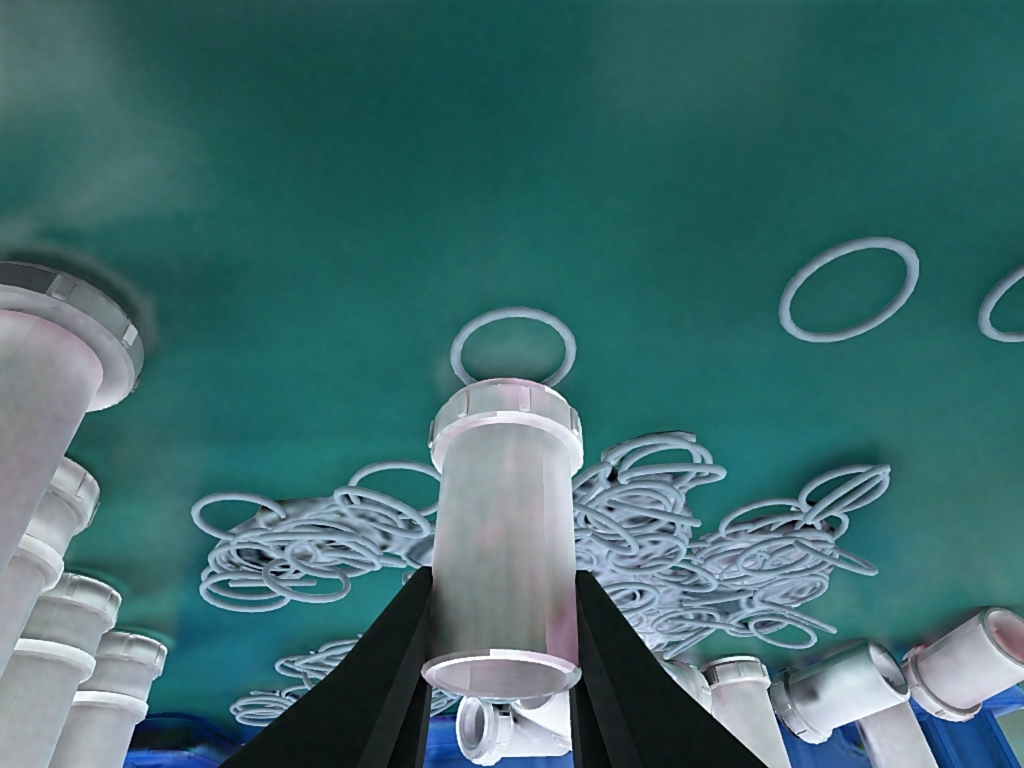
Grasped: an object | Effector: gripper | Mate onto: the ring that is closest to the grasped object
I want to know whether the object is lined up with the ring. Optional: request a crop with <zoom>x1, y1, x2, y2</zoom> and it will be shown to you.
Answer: <zoom>300, 258, 810, 768</zoom>
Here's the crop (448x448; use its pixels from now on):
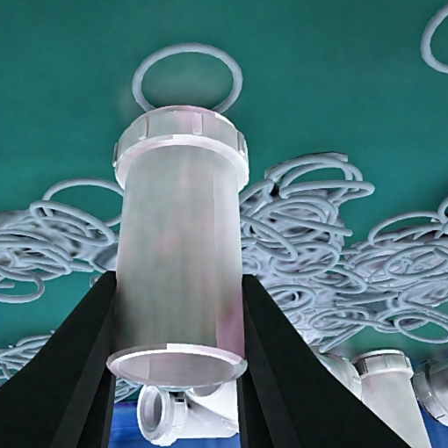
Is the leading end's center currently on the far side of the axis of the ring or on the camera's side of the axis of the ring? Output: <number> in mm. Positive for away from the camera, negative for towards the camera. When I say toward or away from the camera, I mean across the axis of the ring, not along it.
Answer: +14
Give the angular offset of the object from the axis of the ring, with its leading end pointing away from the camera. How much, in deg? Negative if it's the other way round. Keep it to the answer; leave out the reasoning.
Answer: -1
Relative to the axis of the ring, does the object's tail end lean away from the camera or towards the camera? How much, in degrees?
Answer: away, 1 degree
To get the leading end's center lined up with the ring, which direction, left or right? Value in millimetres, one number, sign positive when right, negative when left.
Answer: +2
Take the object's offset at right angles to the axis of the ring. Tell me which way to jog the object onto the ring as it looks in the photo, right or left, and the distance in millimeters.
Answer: Right, 2 millimeters
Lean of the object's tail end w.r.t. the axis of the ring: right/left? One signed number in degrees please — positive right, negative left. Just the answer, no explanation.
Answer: -5
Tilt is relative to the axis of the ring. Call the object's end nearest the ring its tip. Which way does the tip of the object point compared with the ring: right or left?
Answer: Right
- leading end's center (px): (182, 140)
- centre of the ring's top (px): (187, 88)
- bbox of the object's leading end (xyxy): [125, 103, 239, 172]
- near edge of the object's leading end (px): (178, 102)
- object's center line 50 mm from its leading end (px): (176, 368)
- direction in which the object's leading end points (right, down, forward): [0.02, -0.76, 0.65]
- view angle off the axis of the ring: 46 degrees
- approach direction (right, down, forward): [-0.07, -0.74, 0.67]
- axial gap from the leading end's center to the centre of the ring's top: 3 mm
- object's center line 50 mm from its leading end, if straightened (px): (200, 365)
